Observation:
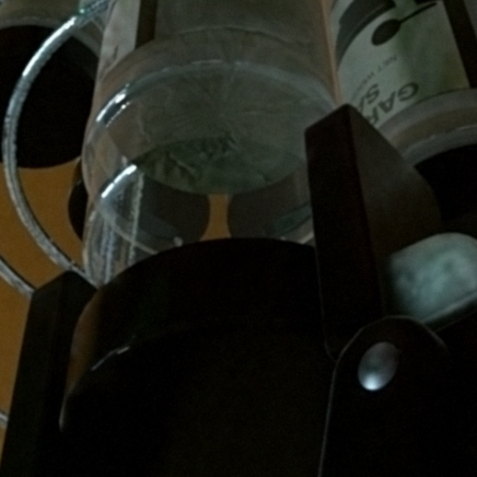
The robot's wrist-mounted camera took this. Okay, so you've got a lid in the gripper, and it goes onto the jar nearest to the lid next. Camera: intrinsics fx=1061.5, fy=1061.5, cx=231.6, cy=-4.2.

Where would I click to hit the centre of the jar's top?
x=217, y=175

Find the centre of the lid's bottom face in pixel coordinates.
x=245, y=359

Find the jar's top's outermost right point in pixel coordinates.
x=354, y=173

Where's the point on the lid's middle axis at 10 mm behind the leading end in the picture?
x=245, y=428

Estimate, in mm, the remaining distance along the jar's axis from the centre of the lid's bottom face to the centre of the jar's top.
38.2 mm

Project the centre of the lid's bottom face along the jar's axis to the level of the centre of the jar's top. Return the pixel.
x=240, y=162

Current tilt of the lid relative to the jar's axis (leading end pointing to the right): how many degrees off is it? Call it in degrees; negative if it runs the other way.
+1

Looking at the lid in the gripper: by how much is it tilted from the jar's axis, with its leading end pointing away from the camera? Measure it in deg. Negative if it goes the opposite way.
0

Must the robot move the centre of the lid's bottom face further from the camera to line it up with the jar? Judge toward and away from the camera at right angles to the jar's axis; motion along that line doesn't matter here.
Yes
